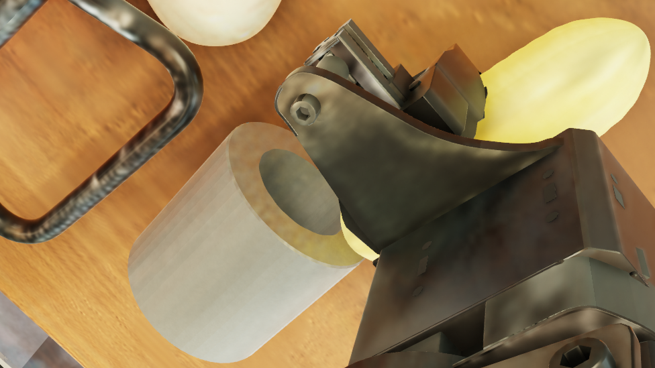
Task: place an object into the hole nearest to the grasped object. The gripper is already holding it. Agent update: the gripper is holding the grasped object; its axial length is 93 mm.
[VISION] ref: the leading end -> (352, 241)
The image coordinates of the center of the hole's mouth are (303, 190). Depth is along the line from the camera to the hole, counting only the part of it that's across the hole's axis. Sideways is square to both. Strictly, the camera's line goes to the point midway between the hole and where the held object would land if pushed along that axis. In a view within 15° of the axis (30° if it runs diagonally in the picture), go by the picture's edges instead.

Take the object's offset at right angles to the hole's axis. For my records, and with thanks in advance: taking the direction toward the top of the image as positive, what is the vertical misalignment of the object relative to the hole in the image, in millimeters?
-20.4 mm
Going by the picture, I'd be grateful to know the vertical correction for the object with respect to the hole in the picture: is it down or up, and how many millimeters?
Up, 20.4 mm
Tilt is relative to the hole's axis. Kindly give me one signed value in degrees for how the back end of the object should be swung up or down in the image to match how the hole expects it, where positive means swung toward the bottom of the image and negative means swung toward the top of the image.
-4.6°
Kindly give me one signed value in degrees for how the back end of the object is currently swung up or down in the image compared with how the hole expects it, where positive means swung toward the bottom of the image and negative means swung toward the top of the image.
+4.6°
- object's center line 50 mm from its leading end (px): (490, 141)
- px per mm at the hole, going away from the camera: 1.7
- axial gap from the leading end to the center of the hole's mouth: 1.8 mm
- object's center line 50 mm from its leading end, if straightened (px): (480, 129)
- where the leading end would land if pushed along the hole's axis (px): (348, 244)
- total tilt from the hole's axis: 4.7 deg
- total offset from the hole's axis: 20.5 mm
